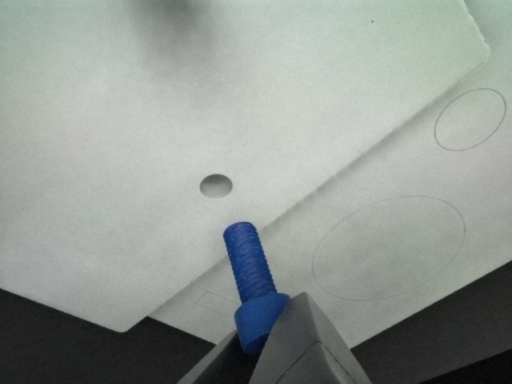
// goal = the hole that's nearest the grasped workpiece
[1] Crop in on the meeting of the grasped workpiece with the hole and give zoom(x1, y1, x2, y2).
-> zoom(90, 94, 380, 384)
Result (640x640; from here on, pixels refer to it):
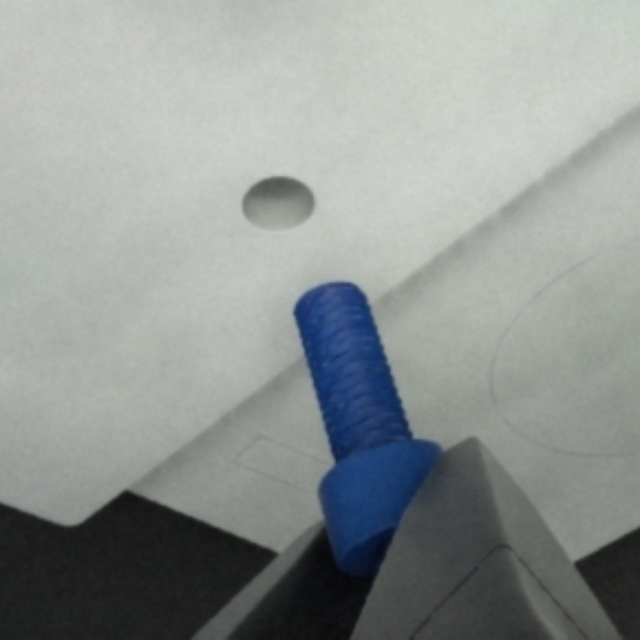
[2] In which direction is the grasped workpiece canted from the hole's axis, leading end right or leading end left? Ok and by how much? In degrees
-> left, 8 degrees
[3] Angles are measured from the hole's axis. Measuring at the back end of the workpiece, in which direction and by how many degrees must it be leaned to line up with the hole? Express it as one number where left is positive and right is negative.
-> +8°
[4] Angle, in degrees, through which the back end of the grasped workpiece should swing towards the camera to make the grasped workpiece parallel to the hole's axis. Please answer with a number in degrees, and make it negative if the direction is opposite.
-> 10
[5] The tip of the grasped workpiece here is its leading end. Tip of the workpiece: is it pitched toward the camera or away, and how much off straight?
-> Toward, 10°
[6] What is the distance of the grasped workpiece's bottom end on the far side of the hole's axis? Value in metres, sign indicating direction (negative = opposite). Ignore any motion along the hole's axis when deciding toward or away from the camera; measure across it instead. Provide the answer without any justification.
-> -0.002
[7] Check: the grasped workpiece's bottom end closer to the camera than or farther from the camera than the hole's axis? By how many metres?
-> closer, 0.002 m
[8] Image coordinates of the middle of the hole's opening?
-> (278, 205)
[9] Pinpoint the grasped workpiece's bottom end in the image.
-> (329, 303)
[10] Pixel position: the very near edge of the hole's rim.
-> (274, 178)
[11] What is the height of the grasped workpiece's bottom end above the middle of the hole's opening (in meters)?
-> 0.020 m
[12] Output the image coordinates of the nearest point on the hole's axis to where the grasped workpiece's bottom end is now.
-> (289, 321)
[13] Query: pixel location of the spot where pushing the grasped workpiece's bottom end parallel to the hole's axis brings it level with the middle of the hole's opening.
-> (313, 188)
